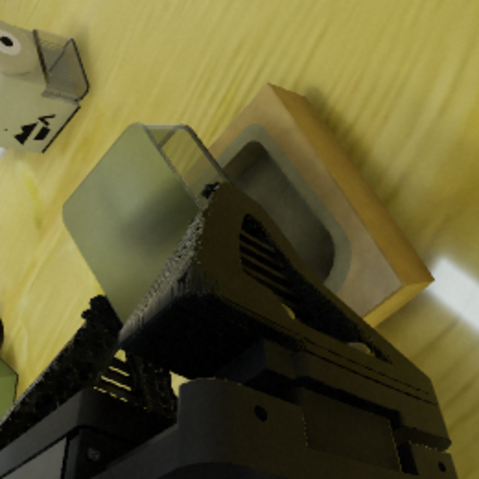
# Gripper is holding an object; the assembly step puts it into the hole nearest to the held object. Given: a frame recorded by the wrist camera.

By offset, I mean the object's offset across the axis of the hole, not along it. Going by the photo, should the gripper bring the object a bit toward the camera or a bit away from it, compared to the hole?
A bit toward the camera, 3.7 mm.

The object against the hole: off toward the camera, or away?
away

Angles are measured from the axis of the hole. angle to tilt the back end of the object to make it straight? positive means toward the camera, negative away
-8.7°

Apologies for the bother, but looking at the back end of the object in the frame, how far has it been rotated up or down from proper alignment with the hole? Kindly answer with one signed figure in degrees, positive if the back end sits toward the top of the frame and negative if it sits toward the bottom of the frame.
-10.2°

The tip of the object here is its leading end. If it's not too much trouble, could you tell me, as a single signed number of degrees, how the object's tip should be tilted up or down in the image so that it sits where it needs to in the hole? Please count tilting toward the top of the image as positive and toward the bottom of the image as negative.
-10.2°

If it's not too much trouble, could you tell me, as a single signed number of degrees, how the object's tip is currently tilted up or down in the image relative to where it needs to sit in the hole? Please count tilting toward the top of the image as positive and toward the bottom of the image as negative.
+10.2°

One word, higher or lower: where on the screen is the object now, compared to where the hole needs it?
higher
